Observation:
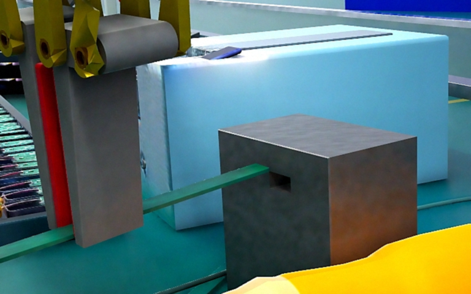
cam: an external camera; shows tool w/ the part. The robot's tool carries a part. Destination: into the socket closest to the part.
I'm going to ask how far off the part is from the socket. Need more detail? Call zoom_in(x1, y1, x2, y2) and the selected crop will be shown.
zoom_in(180, 110, 310, 240)
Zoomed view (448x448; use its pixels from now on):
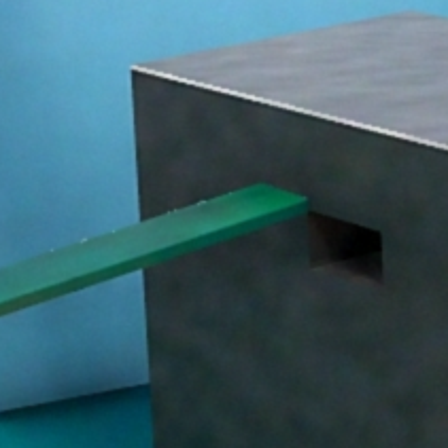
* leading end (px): (285, 197)
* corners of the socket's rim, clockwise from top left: (306, 209), (381, 231), (383, 292), (309, 268)
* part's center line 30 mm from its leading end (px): (77, 266)
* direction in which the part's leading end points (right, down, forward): [0.76, -0.23, 0.61]
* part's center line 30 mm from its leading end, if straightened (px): (61, 249)
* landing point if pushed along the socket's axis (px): (299, 193)

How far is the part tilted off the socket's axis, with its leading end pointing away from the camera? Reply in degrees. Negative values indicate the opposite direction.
4.3

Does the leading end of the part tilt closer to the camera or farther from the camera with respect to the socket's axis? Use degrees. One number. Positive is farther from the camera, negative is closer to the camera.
4.3

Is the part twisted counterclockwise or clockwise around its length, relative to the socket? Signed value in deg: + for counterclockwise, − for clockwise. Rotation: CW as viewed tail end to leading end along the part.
-4.8

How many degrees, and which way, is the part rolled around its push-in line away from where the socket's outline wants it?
4.8° clockwise.

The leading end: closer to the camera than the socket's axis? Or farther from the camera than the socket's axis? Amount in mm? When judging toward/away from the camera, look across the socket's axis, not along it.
farther, 6 mm

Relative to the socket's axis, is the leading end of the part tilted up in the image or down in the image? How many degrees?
up, 4.1°

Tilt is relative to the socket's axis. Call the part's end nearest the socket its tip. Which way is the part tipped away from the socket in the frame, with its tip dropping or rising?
rising
